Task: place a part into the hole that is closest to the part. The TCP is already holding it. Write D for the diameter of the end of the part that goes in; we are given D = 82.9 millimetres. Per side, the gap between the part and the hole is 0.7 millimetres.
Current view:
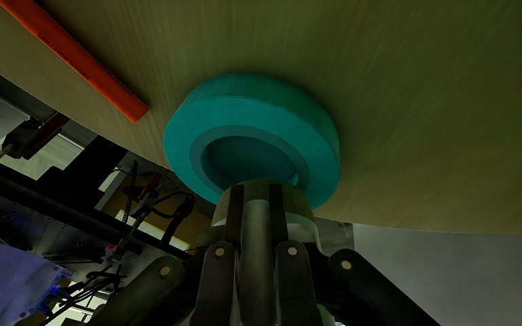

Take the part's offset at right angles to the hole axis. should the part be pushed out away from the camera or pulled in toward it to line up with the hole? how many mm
pulled in toward the camera, 20.9 mm

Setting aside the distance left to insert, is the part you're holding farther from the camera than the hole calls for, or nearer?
Farther

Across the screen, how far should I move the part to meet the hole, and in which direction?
18.3 mm to the left

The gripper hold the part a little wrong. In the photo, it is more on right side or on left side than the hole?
Right side

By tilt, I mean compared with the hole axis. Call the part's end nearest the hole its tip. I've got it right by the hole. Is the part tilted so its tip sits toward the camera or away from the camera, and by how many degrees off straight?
Tip toward the camera, 2°

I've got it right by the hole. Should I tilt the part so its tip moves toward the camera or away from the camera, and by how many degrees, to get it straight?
Tip away from the camera, 2°

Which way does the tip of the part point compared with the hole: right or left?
Left

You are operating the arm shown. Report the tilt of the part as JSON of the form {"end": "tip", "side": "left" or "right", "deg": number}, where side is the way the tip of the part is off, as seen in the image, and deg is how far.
{"end": "tip", "side": "left", "deg": 13}

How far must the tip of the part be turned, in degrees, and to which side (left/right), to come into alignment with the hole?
13 degrees, right
